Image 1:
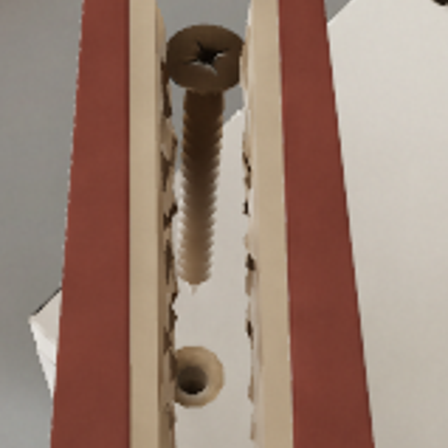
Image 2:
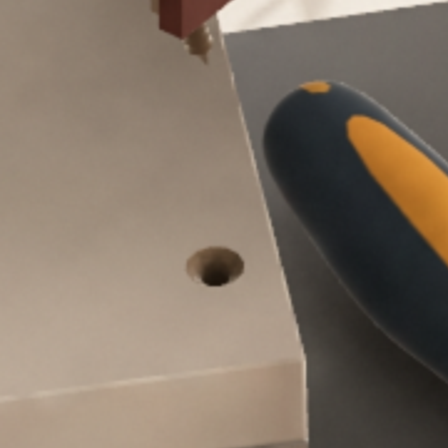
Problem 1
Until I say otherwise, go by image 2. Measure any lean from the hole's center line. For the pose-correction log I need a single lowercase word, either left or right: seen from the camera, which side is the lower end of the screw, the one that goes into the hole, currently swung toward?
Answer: right

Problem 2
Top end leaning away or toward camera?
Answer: toward

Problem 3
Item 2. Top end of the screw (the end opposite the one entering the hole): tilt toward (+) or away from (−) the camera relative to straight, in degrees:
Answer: 13°

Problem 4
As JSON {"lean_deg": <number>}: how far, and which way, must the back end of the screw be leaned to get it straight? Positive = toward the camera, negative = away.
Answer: {"lean_deg": -13}
